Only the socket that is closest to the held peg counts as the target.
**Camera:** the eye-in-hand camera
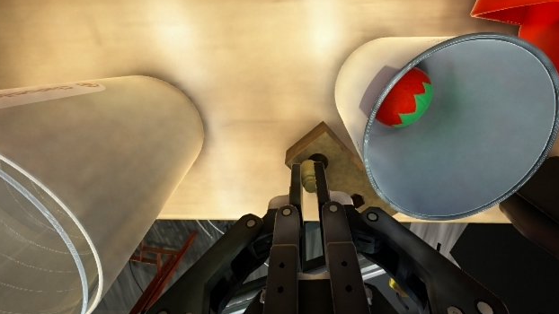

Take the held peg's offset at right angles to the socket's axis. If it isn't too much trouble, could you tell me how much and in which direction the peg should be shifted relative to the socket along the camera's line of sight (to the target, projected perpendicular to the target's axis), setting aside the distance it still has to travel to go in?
2 mm toward the camera

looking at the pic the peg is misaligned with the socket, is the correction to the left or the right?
to the right

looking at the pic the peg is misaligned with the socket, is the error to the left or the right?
to the left
